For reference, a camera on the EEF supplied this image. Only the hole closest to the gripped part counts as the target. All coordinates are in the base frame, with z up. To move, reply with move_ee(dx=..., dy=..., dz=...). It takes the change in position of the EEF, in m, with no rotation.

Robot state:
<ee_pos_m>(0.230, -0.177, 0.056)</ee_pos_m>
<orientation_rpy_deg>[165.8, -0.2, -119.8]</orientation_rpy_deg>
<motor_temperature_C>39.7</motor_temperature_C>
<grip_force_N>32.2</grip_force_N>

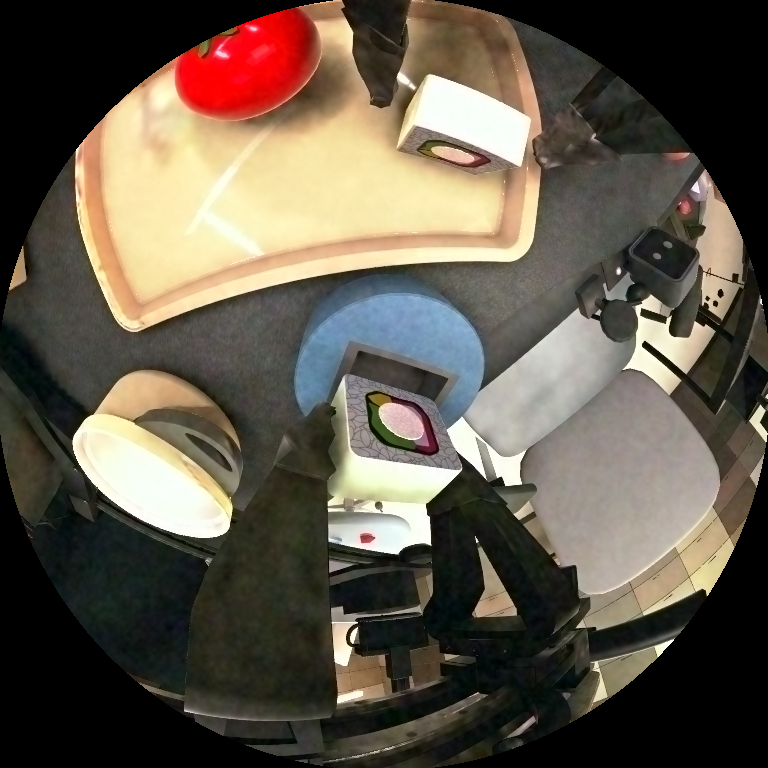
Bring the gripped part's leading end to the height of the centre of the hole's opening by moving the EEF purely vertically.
move_ee(dx=0.000, dy=0.000, dz=-0.015)
